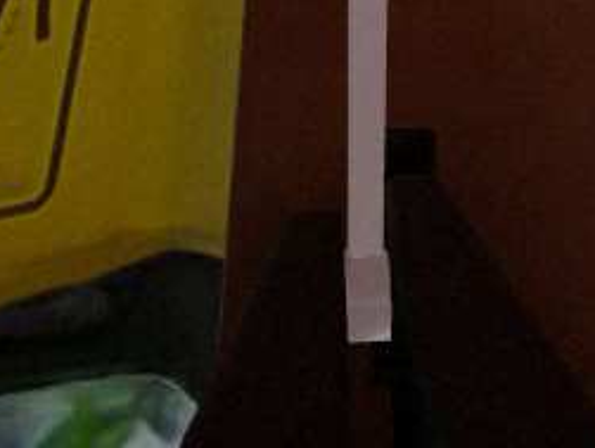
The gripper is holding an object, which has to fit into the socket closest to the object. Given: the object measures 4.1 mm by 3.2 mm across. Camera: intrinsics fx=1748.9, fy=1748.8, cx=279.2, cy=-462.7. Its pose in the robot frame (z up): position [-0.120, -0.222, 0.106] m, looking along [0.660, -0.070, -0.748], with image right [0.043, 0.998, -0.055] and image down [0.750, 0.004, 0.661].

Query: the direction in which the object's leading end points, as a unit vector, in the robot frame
[0.98, -0.01, 0.21]
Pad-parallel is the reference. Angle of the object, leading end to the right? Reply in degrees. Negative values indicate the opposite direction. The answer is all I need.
-1
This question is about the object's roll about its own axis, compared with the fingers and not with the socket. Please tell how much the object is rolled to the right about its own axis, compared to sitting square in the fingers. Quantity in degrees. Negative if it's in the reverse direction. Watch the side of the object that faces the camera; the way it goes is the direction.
2
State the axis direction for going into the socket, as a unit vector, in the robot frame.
[1.00, 0.00, 0.00]
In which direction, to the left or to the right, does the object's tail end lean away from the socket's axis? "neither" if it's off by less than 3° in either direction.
neither
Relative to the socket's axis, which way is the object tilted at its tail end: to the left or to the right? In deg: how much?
1° right
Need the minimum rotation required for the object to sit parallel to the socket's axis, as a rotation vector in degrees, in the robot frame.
[0, 12, 1]
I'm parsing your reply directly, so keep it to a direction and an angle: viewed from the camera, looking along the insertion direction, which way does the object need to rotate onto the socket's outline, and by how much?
clockwise 5°
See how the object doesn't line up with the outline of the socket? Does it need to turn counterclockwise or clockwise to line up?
clockwise
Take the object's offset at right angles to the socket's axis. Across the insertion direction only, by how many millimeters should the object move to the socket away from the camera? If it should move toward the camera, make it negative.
+3 mm
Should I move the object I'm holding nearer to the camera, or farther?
I should move it farther.
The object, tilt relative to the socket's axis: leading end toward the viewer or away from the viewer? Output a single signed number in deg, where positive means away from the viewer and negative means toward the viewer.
-12
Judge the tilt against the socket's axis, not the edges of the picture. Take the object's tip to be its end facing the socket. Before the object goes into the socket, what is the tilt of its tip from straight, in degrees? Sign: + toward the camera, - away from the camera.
+12°
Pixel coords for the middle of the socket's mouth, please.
[401, 357]
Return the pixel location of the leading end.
[365, 325]
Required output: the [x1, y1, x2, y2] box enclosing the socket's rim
[363, 325, 440, 389]
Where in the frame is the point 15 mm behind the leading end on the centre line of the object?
[367, 154]
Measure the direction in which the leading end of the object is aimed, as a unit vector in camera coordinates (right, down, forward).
[0.02, 0.87, 0.49]
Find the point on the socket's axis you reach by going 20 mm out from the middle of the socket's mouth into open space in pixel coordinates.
[402, 208]
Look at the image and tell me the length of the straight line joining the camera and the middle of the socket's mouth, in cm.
12.9 cm
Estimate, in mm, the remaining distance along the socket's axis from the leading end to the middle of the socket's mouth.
11 mm
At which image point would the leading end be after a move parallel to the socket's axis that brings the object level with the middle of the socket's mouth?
[367, 403]
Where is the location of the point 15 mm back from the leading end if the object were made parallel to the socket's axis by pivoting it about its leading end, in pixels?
[362, 202]
